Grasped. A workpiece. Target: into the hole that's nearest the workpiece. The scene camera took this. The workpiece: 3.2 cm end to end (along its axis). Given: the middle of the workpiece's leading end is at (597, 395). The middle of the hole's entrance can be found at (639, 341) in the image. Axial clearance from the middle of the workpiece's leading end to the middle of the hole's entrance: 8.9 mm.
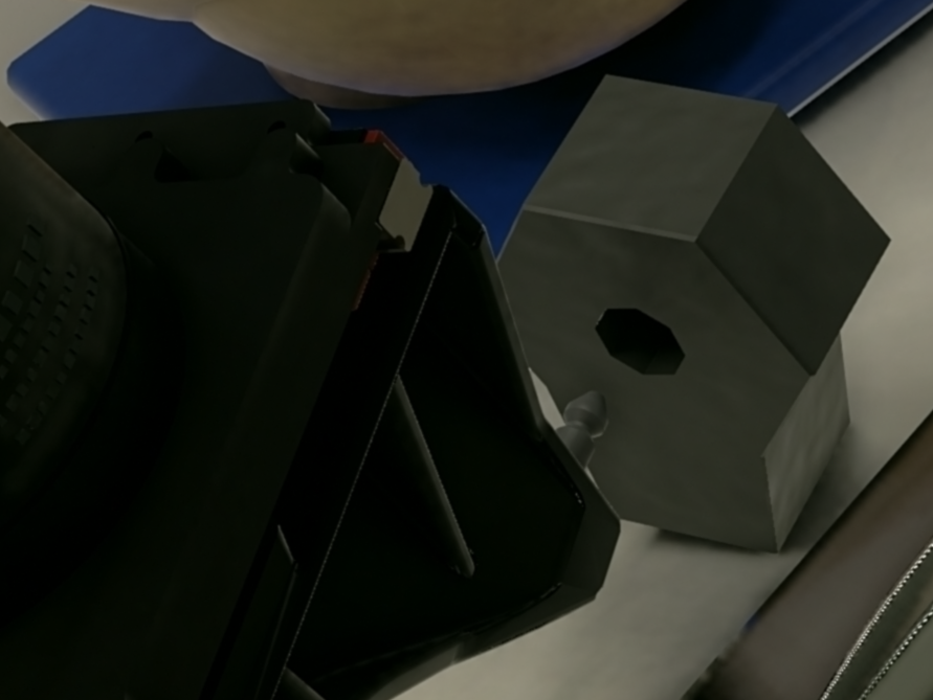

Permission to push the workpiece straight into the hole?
Not yet. Swing the workpiece's back end 4 degrees left, pivoting on its leading end. Shift the workpiece 1.2 mm right and 3.4 mm to the near side. Then slide it straight in.

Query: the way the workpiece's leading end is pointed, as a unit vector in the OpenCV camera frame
[0.39, -0.75, 0.54]

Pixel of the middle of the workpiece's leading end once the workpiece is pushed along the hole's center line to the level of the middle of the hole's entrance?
(624, 349)

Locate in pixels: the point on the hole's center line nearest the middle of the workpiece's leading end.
(612, 387)

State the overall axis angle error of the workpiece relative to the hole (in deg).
4
